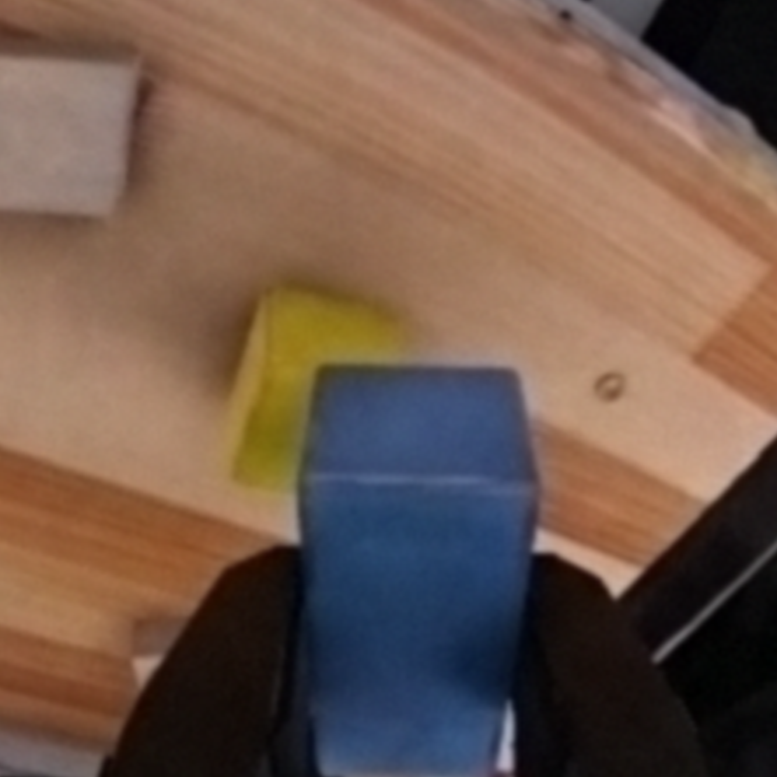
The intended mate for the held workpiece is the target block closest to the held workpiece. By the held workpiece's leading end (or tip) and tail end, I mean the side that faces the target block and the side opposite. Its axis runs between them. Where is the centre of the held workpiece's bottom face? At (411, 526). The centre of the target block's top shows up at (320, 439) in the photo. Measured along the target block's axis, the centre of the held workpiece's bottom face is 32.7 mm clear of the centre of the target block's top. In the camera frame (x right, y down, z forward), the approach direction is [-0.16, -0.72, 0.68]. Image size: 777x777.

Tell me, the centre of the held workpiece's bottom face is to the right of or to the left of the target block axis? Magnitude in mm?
Right, 13.0 mm

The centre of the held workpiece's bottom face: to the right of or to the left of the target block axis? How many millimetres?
Right, 13.0 mm

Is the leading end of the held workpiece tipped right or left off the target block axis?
Right

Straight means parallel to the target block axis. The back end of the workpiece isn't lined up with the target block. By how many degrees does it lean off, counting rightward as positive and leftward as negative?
-8°

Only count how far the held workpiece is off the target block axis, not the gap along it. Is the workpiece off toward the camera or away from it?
toward

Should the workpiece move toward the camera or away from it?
away

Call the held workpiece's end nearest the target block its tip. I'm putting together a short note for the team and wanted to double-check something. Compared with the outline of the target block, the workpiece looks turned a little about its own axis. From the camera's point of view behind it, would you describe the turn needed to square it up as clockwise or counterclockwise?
Clockwise

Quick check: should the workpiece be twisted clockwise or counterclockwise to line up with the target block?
clockwise

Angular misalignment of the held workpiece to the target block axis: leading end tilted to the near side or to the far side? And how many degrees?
Far side, 4°

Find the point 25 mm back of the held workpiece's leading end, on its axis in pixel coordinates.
(412, 640)

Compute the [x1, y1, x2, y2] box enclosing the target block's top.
[227, 356, 421, 511]

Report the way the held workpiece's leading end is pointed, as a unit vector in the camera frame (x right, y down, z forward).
[-0.03, -0.68, 0.73]

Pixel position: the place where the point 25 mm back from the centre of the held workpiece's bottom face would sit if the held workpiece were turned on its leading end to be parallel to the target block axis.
(437, 646)

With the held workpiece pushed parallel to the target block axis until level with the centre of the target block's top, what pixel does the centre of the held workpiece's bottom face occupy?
(385, 408)

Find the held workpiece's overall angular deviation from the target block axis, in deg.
9°
